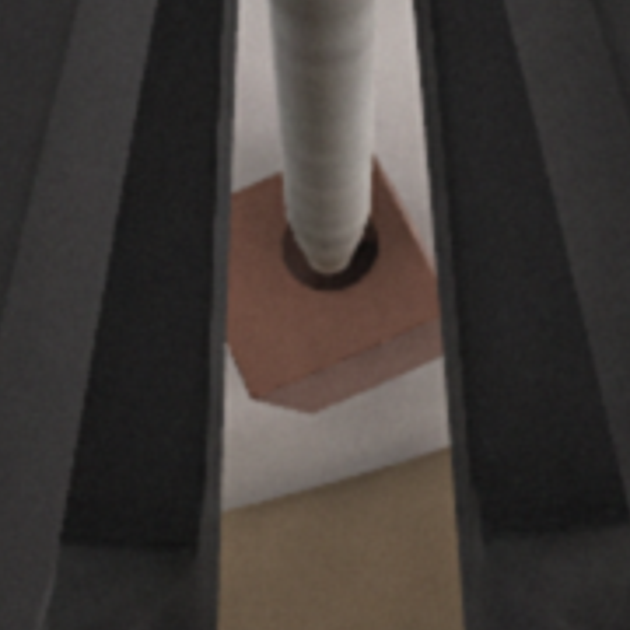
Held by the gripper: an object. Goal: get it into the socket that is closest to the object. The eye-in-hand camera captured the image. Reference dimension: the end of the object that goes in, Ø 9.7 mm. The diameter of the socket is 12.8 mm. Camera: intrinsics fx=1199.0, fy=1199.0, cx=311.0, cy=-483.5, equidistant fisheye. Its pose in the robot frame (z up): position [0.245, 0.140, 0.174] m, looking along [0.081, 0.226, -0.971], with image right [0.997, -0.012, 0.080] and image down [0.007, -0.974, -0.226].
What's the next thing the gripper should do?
Tilt the object's back end 10° to the left and 11° toward the bottom of the picture, pivoting on its leading end. Shift the object 1.9 mm toward the top of the picture. Then guide it straight in.
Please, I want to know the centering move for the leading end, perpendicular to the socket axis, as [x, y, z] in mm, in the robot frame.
[0.0, 1.6, -1.0]
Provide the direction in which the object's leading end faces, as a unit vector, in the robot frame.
[0.07, -0.70, -0.71]
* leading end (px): (328, 256)
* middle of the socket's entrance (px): (329, 245)
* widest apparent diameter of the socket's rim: 98 px
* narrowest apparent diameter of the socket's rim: 90 px
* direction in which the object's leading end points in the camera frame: [0.02, 0.84, 0.54]
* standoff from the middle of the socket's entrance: 1.5 mm
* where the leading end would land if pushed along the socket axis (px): (330, 258)
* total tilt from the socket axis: 15°
